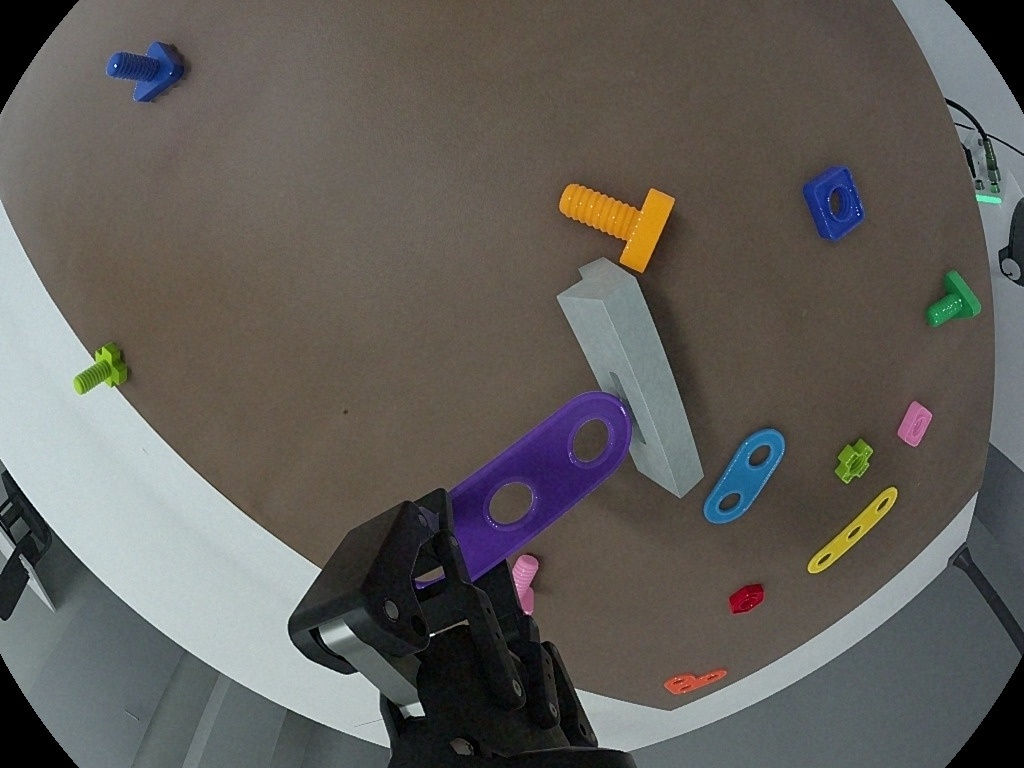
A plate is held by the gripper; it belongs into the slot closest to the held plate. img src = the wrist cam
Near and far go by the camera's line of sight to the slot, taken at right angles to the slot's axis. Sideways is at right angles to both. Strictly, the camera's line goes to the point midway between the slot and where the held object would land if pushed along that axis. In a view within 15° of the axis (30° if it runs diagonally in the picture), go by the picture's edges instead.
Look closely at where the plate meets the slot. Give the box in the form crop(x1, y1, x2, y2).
crop(400, 300, 730, 630)
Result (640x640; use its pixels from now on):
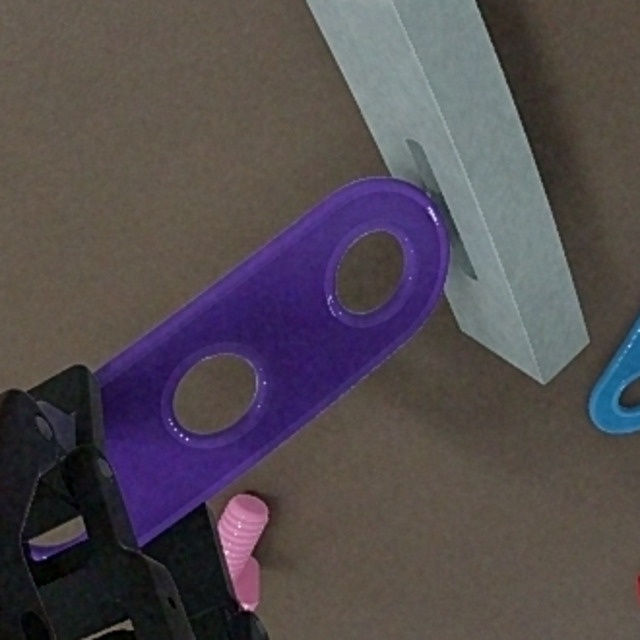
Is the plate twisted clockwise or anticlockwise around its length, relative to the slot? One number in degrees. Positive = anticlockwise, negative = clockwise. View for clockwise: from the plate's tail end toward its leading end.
1
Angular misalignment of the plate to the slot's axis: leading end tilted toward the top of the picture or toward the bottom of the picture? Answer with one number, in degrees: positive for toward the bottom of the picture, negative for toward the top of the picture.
-1
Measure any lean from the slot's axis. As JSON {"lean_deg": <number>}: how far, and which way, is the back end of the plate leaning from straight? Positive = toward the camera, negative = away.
{"lean_deg": 2}
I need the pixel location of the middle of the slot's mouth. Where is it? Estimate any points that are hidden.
(444, 213)
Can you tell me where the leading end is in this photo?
(440, 215)
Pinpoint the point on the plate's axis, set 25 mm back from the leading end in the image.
(374, 270)
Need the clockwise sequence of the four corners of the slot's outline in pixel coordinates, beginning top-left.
(403, 136), (420, 142), (479, 282), (463, 273)
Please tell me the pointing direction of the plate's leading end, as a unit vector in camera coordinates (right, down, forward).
[0.79, -0.57, 0.22]
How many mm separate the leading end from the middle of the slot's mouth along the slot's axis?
1.0 mm
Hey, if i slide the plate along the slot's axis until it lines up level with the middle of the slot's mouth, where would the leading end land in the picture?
(443, 212)
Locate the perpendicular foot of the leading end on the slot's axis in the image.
(441, 215)
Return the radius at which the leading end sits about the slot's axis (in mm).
0.4
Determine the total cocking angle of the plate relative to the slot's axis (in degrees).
3
